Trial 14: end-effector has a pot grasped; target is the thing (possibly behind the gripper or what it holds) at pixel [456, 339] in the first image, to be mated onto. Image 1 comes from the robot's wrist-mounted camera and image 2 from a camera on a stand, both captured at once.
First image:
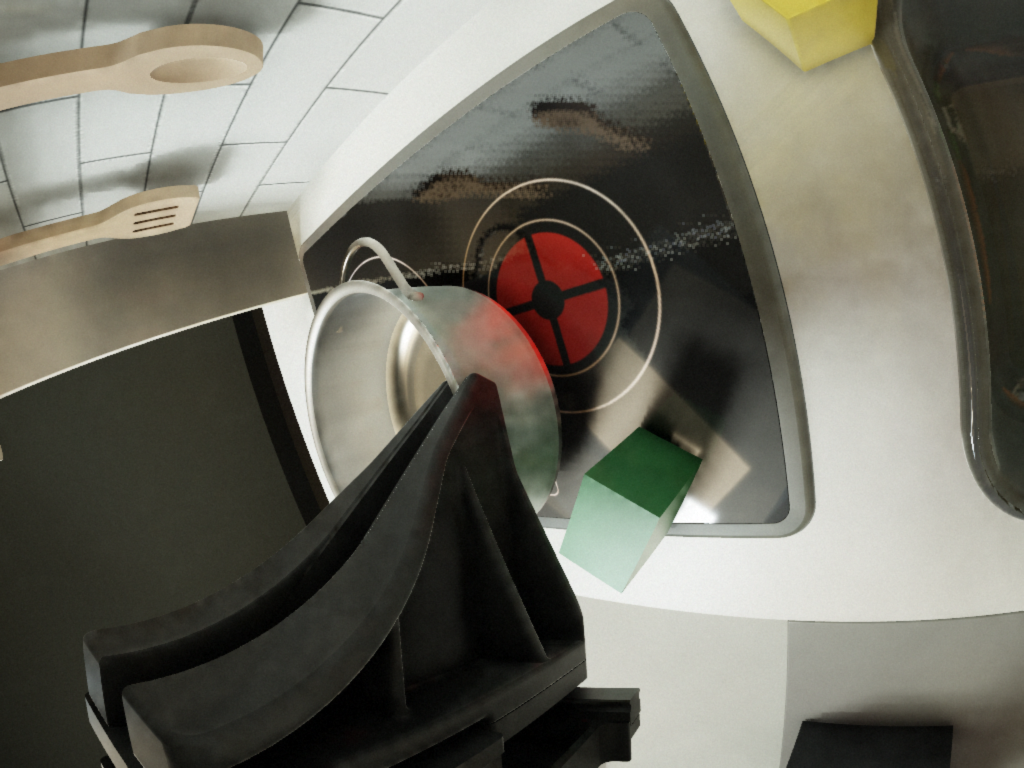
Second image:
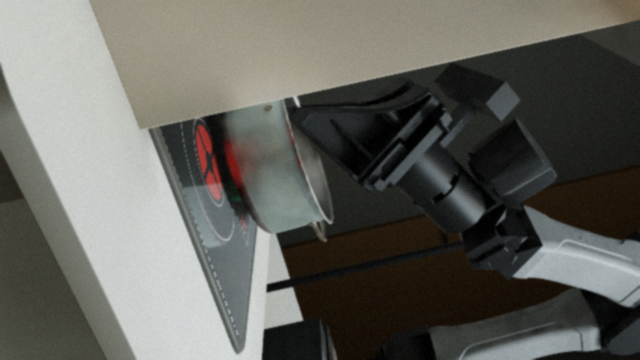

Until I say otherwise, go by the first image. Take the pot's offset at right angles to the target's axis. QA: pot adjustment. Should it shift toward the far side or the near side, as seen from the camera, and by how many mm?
Far side, 2 mm

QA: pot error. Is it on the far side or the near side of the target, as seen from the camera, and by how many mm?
Near side, 2 mm

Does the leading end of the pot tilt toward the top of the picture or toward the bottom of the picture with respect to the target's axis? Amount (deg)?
Down, 5 degrees

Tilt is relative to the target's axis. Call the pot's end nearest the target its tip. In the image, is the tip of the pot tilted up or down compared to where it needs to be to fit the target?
down

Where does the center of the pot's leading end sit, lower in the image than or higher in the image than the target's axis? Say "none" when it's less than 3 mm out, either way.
Lower

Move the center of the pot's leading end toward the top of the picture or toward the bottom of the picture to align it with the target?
Up
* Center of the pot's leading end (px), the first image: (470, 409)
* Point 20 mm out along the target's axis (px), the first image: (423, 350)
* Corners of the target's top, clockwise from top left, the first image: (301, 255), (641, 1), (791, 525), (381, 499)
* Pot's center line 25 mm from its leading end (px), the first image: (426, 424)
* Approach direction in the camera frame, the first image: [0.63, -0.30, 0.71]
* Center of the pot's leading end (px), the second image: (244, 168)
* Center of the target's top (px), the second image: (220, 137)
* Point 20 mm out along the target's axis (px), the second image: (245, 130)
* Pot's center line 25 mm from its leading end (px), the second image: (274, 158)
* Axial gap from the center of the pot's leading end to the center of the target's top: 9 mm
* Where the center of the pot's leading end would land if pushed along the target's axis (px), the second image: (233, 171)
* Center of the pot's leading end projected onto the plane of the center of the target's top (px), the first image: (484, 402)

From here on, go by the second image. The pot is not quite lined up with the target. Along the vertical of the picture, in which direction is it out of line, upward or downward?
Downward

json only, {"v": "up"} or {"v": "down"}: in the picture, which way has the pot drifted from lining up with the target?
{"v": "down"}

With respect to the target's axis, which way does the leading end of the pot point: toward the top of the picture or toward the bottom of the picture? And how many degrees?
Down, 5 degrees
